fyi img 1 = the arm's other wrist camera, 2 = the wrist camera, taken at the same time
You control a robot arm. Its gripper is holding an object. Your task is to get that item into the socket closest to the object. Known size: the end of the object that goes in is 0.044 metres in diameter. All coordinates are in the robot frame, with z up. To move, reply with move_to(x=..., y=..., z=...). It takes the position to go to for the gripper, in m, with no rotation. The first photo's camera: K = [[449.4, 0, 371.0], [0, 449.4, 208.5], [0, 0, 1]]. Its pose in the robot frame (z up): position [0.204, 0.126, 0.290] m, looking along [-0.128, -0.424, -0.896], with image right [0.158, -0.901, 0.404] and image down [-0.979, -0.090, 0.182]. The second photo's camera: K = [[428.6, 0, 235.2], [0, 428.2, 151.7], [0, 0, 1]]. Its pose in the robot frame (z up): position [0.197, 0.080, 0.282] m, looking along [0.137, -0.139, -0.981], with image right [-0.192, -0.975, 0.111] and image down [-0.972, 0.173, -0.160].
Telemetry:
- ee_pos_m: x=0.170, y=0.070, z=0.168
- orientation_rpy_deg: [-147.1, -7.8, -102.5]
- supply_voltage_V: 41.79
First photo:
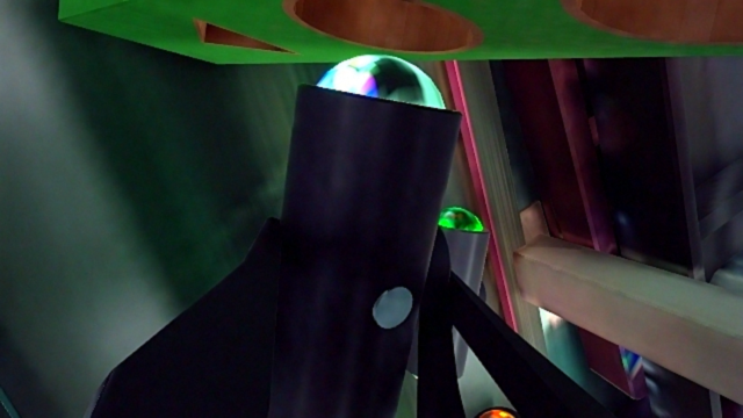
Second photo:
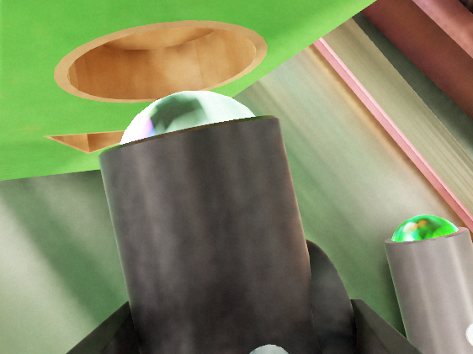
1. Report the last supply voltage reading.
41.79 V
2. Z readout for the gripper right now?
0.168 m
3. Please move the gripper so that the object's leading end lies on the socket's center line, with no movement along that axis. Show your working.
Now at x=0.170, y=0.070, z=0.168
Move by x=0.000, y=0.003, z=0.000
x: 0.170 + 0.000 = 0.170
y: 0.070 + 0.003 = 0.073
z: 0.168 + 0.000 = 0.168
Answer: move_to(x=0.170, y=0.073, z=0.168)
